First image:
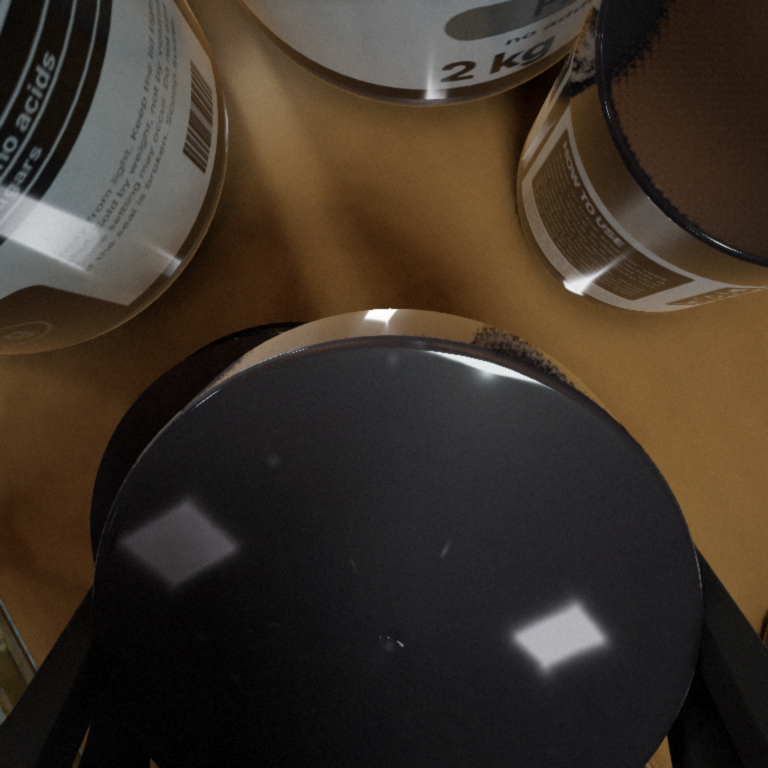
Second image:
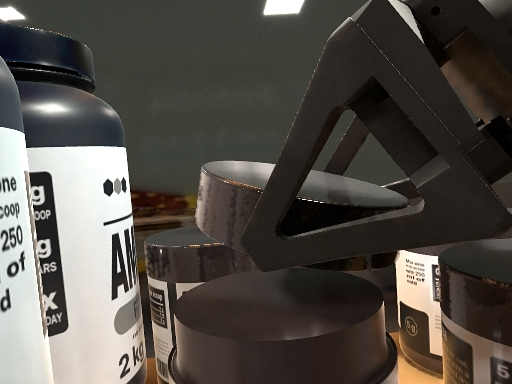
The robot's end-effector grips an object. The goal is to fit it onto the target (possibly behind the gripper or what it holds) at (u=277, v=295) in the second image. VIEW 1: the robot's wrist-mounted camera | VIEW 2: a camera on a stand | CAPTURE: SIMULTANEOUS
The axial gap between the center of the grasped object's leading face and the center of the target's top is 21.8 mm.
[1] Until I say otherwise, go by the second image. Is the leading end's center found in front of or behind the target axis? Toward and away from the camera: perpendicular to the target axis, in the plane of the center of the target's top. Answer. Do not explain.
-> Behind
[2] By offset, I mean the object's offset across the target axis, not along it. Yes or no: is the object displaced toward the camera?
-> No
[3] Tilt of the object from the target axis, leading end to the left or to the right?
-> Left
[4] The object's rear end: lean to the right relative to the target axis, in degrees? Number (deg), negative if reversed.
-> 13.4
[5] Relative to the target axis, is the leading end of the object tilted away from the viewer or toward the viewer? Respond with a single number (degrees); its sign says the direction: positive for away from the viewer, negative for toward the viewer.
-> 5.5
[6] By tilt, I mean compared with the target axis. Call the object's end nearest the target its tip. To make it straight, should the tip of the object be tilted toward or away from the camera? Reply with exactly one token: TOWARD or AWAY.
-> TOWARD
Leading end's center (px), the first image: (395, 557)
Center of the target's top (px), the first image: (280, 526)
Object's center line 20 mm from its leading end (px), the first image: (393, 621)
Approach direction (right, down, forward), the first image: [0.03, -0.01, 1.00]
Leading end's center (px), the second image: (295, 231)
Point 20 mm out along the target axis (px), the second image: (273, 247)
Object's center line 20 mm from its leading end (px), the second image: (302, 189)
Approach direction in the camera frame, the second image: [0.07, 0.99, 0.08]
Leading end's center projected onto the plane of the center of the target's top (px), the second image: (298, 277)
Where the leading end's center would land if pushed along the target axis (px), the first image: (397, 531)
